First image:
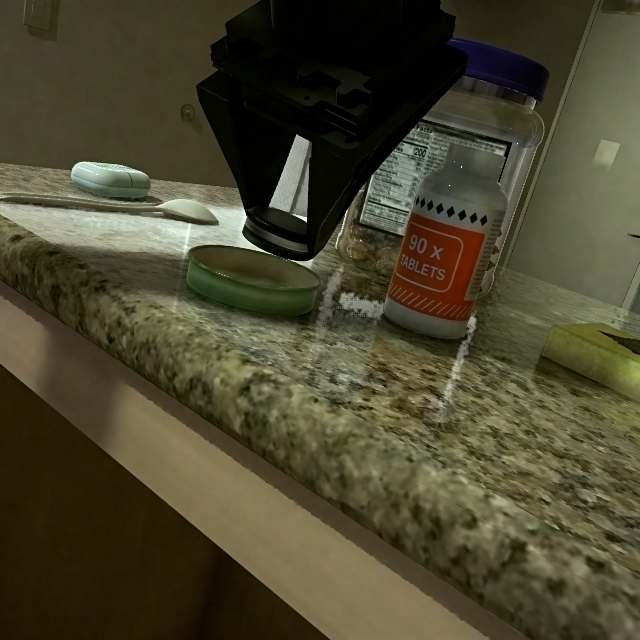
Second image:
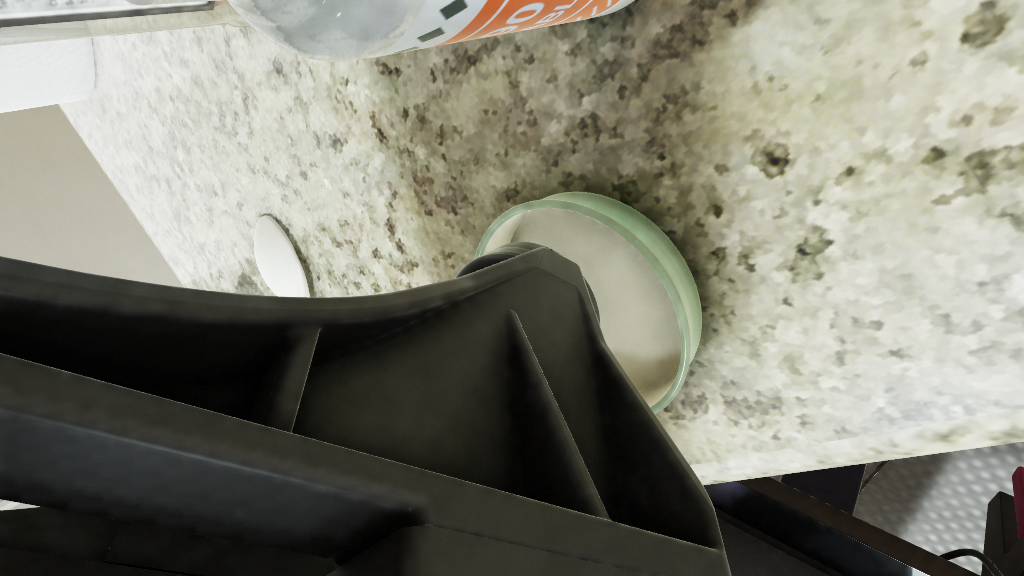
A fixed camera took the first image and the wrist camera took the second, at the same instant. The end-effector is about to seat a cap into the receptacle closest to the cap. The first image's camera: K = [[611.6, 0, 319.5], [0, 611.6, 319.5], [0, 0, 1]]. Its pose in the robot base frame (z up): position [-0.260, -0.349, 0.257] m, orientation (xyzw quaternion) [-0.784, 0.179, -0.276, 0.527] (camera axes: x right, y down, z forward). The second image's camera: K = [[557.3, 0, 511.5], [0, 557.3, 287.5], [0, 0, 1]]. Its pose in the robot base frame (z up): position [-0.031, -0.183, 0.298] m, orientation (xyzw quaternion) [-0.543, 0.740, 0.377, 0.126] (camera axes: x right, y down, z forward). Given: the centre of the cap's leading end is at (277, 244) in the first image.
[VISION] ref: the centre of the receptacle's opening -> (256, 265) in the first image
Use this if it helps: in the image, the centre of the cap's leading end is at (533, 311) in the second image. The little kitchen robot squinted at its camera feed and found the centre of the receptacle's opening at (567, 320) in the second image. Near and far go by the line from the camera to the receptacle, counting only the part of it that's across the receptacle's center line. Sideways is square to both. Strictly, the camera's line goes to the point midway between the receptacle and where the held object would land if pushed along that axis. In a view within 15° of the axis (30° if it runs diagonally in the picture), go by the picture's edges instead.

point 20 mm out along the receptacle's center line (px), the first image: (264, 229)
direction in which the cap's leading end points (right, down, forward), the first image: [-0.37, 0.86, 0.36]
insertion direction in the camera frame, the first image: [-0.24, 0.92, 0.29]
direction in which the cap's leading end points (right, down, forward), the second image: [0.51, -0.34, 0.79]
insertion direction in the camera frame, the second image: [0.60, -0.42, 0.68]
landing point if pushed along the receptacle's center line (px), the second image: (557, 292)
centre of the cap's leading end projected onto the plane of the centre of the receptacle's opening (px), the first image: (271, 266)
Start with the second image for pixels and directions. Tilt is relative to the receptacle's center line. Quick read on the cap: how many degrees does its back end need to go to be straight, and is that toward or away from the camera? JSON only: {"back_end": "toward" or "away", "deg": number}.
{"back_end": "away", "deg": 9}
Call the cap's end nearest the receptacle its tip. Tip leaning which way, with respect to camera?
Away from the camera.
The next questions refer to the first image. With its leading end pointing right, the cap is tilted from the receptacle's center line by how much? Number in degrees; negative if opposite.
-7
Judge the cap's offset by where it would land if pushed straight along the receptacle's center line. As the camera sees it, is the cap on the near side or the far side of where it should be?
the far side
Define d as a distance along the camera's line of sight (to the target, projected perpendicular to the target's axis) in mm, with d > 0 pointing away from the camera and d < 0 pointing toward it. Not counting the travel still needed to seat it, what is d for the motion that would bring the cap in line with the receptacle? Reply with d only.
-4.7
